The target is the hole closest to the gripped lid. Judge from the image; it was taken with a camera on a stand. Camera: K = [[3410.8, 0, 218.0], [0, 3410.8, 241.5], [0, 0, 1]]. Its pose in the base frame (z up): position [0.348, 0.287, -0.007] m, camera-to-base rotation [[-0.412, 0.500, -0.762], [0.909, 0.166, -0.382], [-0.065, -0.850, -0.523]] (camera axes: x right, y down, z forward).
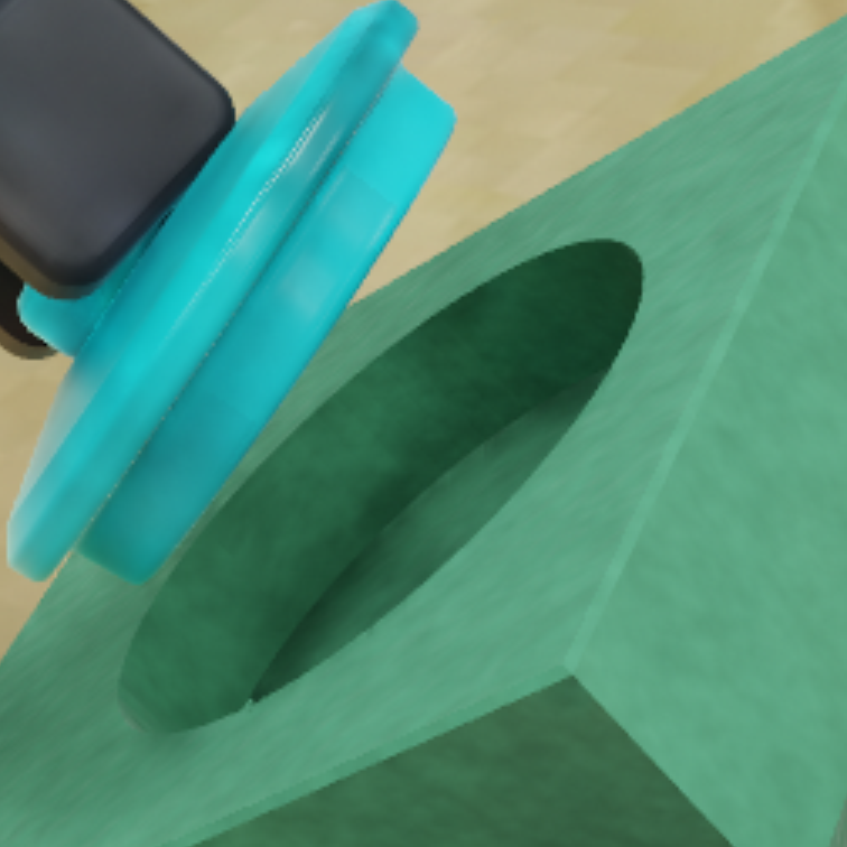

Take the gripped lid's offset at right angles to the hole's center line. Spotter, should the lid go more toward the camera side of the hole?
No
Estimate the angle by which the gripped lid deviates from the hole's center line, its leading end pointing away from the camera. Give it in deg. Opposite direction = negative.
-11
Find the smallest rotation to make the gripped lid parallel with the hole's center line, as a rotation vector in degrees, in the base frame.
[-17, -1, 1]
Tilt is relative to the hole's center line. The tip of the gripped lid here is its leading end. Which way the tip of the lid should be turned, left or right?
It should be turned to the left.
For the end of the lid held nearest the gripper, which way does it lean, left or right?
left
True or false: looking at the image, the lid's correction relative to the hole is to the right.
False
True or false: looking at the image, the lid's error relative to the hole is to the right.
True
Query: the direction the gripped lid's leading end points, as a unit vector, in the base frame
[-0.07, 0.84, -0.54]
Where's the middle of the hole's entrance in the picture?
(373,479)
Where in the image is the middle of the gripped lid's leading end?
(299,351)
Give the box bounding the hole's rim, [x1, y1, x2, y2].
[117, 240, 642, 734]
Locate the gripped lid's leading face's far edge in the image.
(295,332)
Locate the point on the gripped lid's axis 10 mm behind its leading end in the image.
(199,283)
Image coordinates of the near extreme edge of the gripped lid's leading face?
(303,373)
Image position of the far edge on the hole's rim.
(312,411)
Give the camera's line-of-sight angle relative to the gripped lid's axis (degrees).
87
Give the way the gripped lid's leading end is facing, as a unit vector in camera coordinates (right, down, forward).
[0.83, 0.56, 0.01]
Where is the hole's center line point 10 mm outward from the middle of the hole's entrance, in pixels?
(296,397)
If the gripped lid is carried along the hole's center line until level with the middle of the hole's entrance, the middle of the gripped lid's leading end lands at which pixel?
(415,474)
